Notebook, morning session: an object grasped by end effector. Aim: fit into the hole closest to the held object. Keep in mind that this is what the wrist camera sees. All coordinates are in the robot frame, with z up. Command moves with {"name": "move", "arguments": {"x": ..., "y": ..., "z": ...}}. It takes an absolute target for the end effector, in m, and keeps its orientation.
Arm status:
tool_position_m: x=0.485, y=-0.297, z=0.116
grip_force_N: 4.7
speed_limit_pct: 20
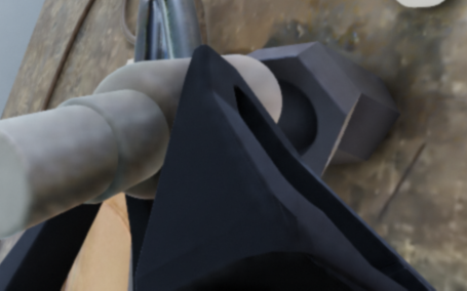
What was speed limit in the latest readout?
20%
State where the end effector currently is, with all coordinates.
x=0.485, y=-0.297, z=0.116
